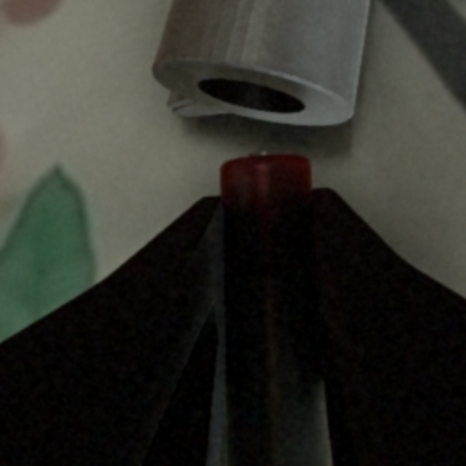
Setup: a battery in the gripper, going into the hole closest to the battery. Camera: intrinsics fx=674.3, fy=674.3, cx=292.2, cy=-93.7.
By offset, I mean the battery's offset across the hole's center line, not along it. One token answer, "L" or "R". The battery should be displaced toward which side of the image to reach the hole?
L
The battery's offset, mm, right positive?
4.0 mm
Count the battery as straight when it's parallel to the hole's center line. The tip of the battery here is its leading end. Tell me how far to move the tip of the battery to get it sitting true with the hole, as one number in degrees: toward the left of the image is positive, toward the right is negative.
-15.2°
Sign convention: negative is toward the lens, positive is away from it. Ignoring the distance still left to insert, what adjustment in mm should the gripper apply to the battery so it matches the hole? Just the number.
2.3
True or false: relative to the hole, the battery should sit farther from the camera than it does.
True
